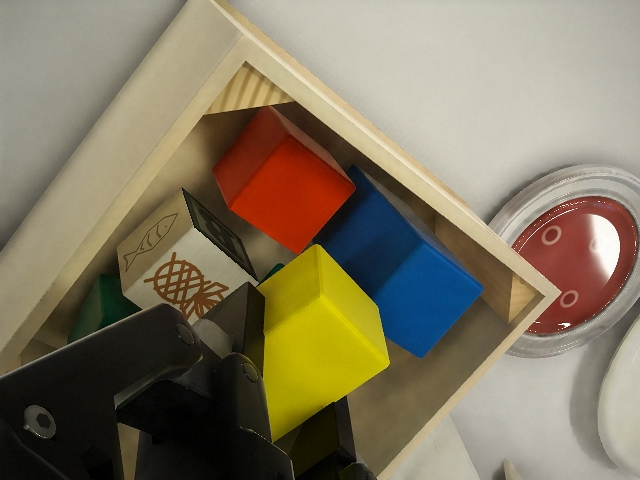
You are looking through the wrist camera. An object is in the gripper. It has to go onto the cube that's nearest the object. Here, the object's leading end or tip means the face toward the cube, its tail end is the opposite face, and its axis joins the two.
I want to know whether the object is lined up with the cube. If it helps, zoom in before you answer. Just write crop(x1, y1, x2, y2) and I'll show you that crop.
crop(40, 90, 430, 480)
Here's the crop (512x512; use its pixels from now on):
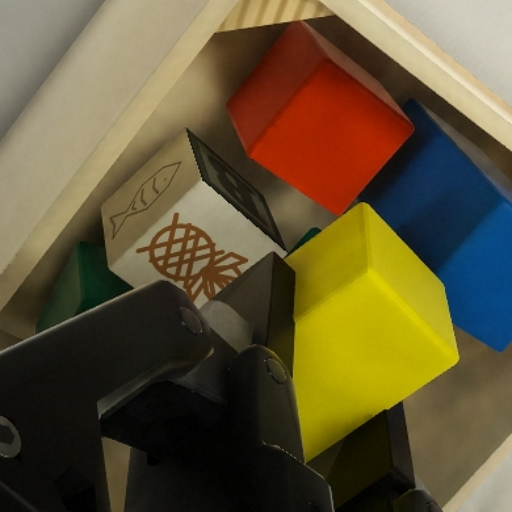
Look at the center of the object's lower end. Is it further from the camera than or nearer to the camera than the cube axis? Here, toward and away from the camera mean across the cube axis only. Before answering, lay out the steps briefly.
Leading end at (299, 321), cube at (200, 261)
Gap along the axis ≈ 23.8 mm
Pushed straight on, it lands at (275, 265)
Its miss has a component of 29.3 px further from the camera
Scale that way ≈ 3.54 px/mm
Offset = 29.3 / 3.54 = 8.3 mm
Final answer: further
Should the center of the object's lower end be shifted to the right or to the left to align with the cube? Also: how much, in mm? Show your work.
Leading end at (299, 321), cube at (200, 261)
Gap along the axis ≈ 23.8 mm
Pushed straight on, it lands at (275, 265)
Its miss has a component of 68.9 px to the right
Scale that way ≈ 4.27 px/mm
Offset = 68.9 / 4.27 = 16.1 mm
Final answer: left, 16.1 mm
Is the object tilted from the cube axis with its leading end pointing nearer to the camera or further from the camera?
further
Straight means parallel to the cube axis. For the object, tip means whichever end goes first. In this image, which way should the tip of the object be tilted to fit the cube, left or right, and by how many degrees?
Left, 13 degrees
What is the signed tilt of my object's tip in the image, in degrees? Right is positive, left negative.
13°
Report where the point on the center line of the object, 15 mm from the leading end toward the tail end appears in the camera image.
(299, 361)
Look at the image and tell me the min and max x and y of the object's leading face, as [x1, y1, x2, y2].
[154, 196, 447, 431]
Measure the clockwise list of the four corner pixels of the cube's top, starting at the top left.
(104, 269), (202, 177), (291, 254), (199, 338)
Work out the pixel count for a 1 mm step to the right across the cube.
4.4
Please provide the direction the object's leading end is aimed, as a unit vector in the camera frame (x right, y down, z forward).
[-0.06, -0.45, 0.89]
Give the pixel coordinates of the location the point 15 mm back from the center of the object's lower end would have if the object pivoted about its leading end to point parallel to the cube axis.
(317, 362)
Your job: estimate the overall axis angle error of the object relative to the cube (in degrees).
14 deg
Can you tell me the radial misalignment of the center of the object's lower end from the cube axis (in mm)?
18.1 mm
